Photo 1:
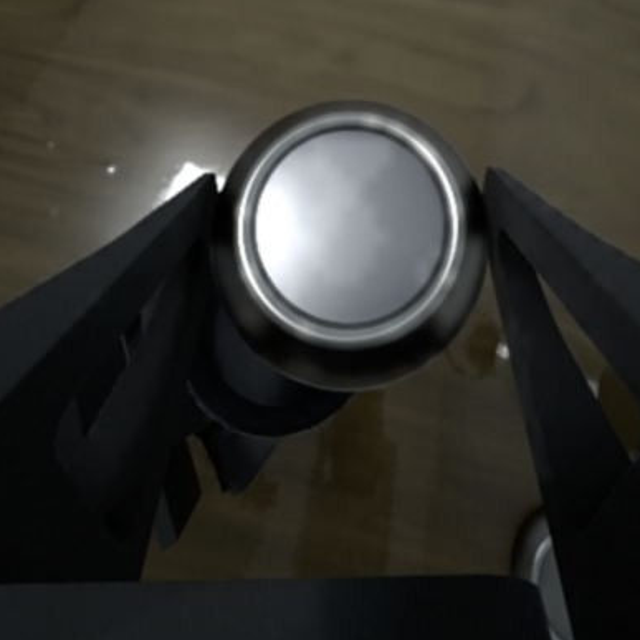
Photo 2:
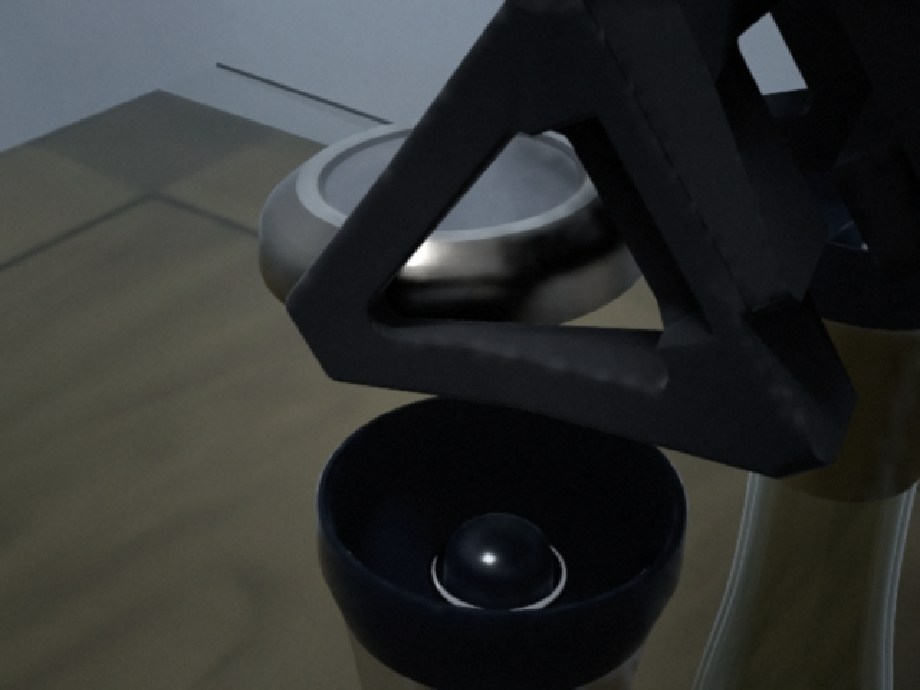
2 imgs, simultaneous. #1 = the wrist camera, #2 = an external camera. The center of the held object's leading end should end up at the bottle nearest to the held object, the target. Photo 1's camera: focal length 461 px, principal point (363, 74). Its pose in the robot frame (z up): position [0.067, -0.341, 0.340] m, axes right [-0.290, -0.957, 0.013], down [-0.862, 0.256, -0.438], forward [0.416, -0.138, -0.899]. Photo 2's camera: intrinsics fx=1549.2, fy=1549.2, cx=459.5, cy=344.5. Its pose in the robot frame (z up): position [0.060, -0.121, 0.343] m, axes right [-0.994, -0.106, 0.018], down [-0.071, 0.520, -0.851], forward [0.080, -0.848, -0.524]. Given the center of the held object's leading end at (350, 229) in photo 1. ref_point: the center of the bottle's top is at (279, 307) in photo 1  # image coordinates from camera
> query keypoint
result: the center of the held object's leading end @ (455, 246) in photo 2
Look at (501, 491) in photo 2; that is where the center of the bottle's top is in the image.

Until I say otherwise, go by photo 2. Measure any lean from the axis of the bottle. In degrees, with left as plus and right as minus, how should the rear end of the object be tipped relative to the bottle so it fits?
-4.0°
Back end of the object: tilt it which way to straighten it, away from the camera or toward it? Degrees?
Toward the camera, 2.0°
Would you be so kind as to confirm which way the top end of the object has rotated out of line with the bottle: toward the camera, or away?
Away
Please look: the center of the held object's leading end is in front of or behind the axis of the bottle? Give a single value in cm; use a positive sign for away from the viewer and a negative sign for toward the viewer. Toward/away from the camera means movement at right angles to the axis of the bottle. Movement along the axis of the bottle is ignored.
2.52
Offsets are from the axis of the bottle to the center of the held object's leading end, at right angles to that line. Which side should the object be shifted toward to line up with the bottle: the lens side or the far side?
the lens side
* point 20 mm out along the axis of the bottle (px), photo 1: (266, 308)
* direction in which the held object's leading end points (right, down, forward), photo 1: [-0.02, 0.51, 0.86]
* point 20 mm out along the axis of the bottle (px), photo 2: (506, 386)
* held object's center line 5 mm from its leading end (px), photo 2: (454, 218)
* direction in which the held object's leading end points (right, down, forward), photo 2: [0.05, 0.87, 0.49]
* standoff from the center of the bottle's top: 3.04 cm
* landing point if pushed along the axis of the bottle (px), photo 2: (452, 401)
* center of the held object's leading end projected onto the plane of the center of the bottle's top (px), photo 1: (351, 243)
